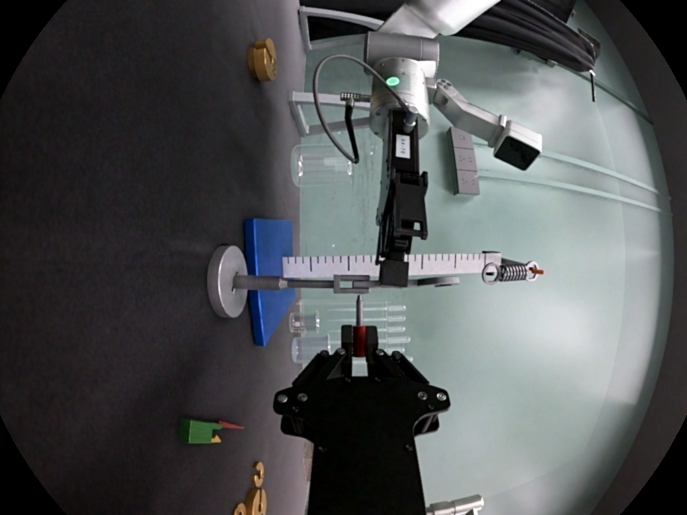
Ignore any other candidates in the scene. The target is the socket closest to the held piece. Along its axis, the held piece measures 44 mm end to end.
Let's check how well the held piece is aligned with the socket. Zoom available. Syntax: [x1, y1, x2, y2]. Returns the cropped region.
[300, 250, 400, 350]
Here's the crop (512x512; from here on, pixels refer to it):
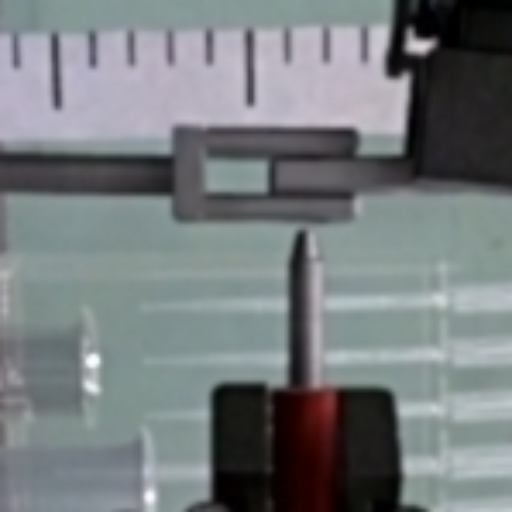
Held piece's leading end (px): (306,229)
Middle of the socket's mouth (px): (308,221)
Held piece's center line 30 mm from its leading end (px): (305,447)
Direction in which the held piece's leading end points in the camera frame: [0.01, -0.98, 0.19]
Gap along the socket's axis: 1.5 mm
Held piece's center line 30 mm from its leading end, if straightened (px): (304,447)
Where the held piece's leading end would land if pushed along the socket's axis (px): (306,219)

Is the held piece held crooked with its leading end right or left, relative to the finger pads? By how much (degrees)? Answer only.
Left, 0.1°

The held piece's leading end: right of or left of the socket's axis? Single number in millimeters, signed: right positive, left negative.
-0.3
